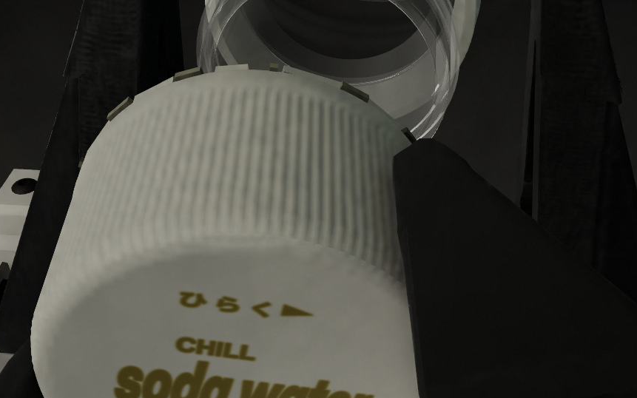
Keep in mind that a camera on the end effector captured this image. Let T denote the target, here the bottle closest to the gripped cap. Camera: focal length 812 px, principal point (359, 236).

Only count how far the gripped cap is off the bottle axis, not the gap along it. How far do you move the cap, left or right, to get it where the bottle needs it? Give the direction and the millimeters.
2.8 mm right
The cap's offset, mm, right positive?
-2.8 mm
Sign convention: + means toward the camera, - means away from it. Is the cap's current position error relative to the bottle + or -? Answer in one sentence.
The error is -.
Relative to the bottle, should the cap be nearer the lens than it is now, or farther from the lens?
Nearer
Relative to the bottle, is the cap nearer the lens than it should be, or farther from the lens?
Farther
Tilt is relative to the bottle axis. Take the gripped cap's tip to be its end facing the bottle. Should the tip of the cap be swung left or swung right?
It should be swung right.
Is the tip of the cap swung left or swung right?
It's swung left.
